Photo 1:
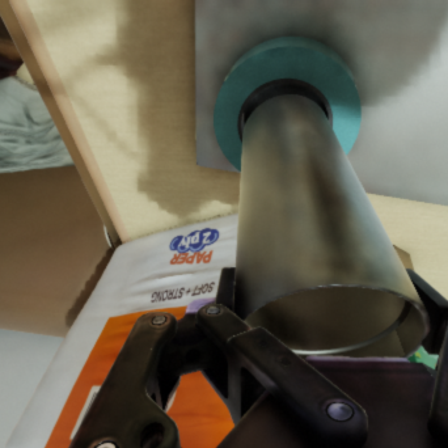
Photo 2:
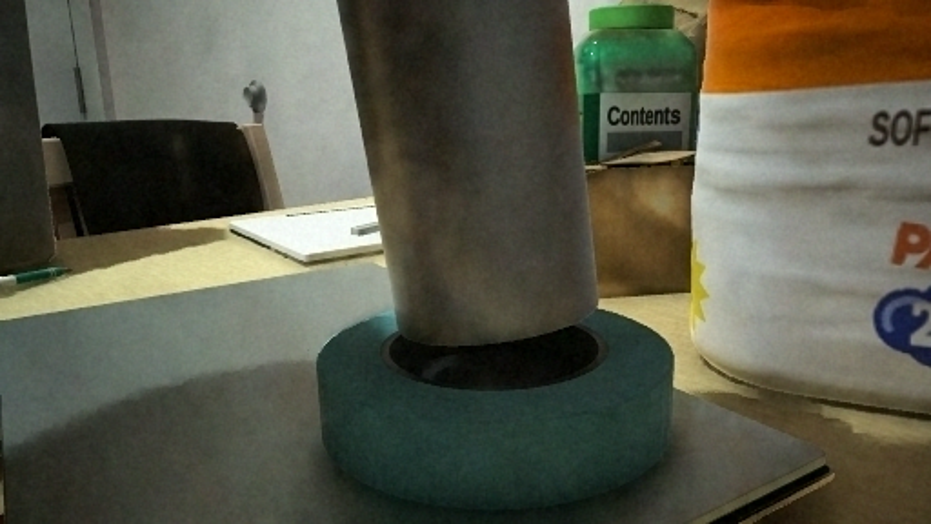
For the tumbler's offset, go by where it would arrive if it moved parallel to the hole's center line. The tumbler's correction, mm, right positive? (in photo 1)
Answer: -1.7 mm
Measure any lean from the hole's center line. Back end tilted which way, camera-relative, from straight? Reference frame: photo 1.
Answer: Toward the camera.
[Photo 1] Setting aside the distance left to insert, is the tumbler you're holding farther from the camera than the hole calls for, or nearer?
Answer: Farther
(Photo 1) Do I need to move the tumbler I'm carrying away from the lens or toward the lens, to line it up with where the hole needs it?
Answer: I need to move it toward the lens.
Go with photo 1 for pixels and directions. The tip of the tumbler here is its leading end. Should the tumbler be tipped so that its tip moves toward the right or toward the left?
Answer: Its tip should move toward the right.
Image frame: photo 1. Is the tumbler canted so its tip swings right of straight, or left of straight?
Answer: Left
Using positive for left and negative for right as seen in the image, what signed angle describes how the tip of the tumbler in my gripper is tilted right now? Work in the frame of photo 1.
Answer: 7.7°
